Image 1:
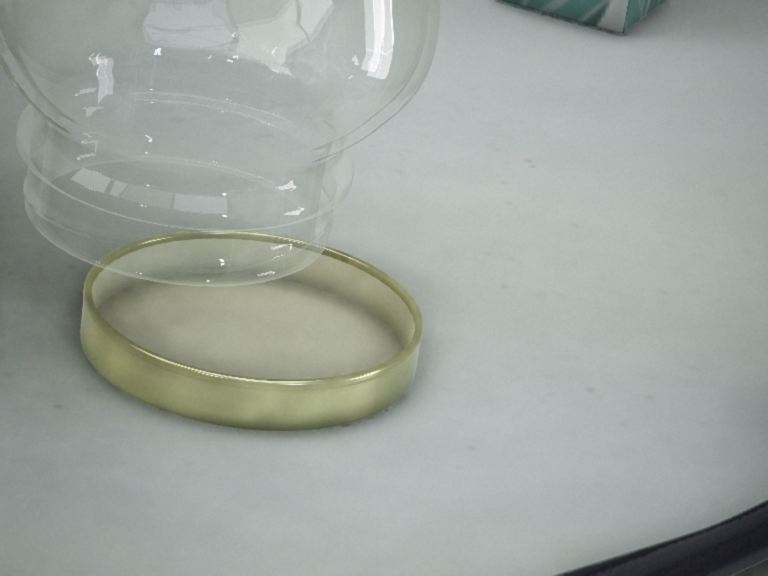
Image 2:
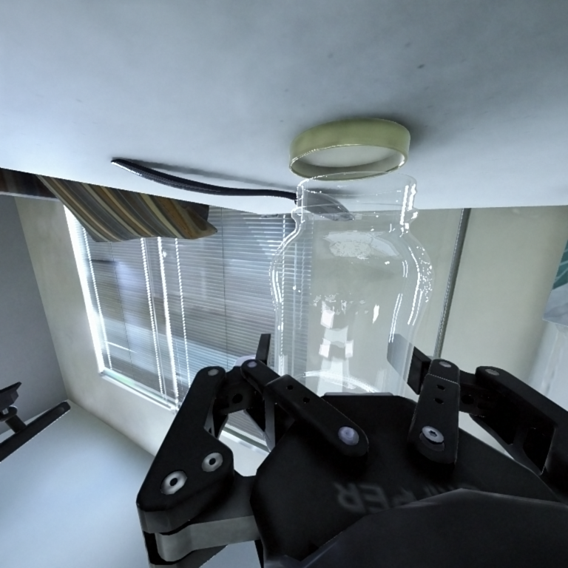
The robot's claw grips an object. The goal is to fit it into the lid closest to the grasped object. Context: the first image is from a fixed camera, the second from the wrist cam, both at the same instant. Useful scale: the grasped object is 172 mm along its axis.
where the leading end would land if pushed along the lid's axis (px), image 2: [355, 157]
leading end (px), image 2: [352, 185]
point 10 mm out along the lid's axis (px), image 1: [260, 255]
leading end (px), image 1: [177, 220]
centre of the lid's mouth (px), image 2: [344, 167]
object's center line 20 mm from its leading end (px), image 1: [189, 124]
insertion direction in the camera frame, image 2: [0.02, -0.97, -0.23]

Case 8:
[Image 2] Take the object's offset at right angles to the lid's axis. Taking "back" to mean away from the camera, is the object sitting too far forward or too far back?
too far forward

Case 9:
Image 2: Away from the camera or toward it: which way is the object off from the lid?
toward
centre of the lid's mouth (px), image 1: [254, 301]
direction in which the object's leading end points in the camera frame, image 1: [-0.15, 0.89, 0.43]
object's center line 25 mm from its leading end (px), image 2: [348, 234]

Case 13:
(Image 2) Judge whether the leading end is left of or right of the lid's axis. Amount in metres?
0.005 m right

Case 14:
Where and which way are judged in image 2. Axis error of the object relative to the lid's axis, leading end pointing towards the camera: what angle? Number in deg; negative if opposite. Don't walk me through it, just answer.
1
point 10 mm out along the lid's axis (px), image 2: [342, 185]
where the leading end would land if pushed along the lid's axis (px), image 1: [169, 283]
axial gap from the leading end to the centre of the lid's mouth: 0.014 m
